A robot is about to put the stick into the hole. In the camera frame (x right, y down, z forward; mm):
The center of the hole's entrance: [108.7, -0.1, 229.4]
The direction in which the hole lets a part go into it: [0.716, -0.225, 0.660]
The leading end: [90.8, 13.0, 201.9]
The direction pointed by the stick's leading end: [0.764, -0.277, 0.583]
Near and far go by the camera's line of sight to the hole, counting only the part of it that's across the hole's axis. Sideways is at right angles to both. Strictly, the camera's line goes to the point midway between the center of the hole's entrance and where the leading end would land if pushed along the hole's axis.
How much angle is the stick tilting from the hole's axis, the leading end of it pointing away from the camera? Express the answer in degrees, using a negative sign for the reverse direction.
-6.0
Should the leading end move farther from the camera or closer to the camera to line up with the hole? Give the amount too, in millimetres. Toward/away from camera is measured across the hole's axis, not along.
4 mm farther
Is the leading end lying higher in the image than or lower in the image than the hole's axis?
lower
